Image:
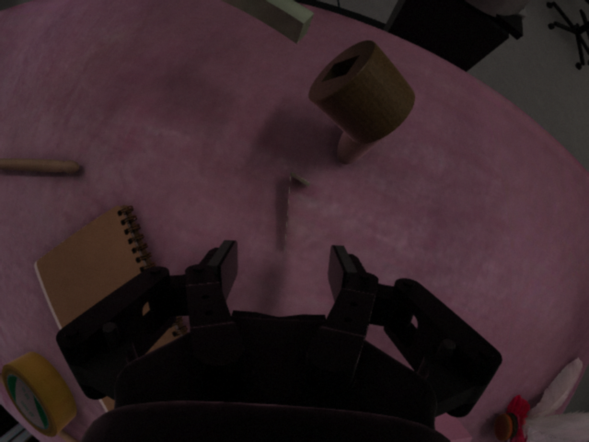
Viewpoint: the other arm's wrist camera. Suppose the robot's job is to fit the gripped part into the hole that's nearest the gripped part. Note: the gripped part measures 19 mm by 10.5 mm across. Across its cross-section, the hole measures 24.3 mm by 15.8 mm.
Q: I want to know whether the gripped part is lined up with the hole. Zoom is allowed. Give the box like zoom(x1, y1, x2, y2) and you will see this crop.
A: zoom(240, 0, 400, 160)
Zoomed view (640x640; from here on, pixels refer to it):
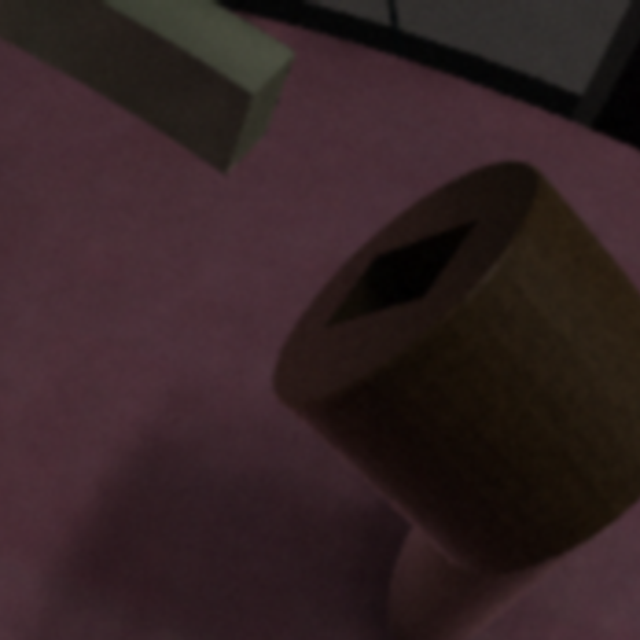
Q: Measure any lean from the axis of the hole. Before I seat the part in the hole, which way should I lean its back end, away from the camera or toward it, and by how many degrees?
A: Toward the camera, by 19 degrees.
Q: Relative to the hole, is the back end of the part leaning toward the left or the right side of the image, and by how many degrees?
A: Toward the left side, 10 degrees
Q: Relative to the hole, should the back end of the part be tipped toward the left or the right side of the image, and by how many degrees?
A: Toward the right side, 10 degrees
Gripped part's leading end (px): (259, 115)
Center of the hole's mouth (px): (398, 274)
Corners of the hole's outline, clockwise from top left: (375, 256), (479, 219), (424, 297), (323, 328)
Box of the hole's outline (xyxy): [323, 219, 479, 328]
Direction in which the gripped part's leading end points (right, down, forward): [0.82, 0.55, 0.17]
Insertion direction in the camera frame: [0.73, 0.46, 0.51]
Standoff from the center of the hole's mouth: 29.2 mm
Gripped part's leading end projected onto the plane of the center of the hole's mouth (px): (415, 262)
